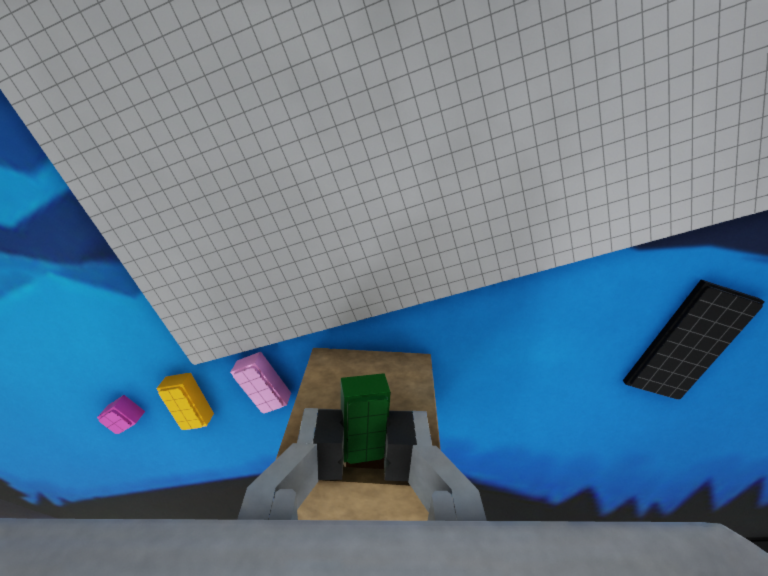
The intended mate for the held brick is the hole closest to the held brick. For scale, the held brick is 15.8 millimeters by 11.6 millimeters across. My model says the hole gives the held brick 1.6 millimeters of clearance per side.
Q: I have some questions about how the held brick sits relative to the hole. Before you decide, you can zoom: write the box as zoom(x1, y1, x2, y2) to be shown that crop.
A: zoom(280, 360, 430, 510)
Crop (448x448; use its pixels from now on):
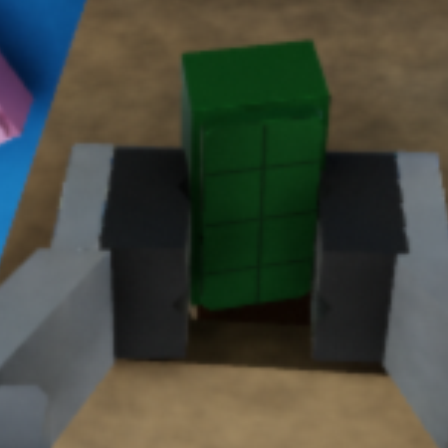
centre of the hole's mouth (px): [262, 273]
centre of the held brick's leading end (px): [248, 273]
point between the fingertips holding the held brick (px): [254, 178]
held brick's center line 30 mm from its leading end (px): [255, 91]
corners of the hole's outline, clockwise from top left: [196, 223], [336, 232], [333, 327], [181, 318]
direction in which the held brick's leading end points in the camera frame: [-0.05, 0.88, 0.47]
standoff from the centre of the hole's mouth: 3.2 mm
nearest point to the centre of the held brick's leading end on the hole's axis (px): [262, 256]
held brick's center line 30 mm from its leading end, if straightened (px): [251, 91]
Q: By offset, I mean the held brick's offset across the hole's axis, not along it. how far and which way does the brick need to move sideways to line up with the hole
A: 1.7 mm right
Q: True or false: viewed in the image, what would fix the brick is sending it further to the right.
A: True
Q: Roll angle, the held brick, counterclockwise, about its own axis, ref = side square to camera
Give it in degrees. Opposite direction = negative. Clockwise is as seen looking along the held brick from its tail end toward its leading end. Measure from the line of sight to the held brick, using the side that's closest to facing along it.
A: 11.6
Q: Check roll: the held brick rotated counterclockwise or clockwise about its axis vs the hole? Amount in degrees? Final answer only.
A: counterclockwise, 14.6°
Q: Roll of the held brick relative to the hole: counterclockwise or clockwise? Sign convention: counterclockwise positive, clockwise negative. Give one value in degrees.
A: 14.6
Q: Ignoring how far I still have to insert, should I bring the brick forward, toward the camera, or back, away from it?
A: I should bring it back.
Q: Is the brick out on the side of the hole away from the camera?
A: No
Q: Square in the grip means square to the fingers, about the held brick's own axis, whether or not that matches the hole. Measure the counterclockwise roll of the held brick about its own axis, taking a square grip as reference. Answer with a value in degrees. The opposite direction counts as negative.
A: 10.7
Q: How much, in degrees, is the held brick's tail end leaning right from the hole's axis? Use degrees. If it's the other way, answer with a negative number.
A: 0.9
